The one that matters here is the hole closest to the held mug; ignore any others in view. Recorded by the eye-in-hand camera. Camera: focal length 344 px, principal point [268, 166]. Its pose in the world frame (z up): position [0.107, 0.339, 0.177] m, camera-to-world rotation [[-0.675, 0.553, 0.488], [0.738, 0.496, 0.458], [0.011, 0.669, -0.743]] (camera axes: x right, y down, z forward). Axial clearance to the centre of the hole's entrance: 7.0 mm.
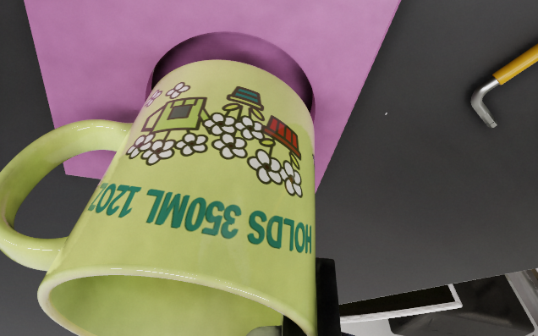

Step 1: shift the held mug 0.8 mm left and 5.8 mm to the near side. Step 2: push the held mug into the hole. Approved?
Not yet. Tilt the held mug's tail end 5° right and 6° to the near side, pivoting on its leading end. Then make that move, and slide it straight in.

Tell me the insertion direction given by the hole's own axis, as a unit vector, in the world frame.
[0.00, 0.00, -1.00]

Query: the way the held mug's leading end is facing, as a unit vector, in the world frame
[-0.14, 0.02, -0.99]

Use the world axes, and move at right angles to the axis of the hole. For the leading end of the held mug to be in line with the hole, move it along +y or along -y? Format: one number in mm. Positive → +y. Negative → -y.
-3.8

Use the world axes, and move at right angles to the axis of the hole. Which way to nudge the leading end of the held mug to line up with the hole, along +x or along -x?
-x
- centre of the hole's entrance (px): [231, 115]
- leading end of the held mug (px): [230, 133]
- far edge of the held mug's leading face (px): [225, 184]
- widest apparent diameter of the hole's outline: 171 px
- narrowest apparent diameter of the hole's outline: 143 px
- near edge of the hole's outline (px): [241, 32]
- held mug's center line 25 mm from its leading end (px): [221, 169]
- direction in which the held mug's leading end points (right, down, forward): [0.09, -0.73, 0.68]
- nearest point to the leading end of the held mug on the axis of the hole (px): [230, 123]
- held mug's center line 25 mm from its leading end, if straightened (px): [226, 166]
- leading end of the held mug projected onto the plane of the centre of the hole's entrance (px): [231, 125]
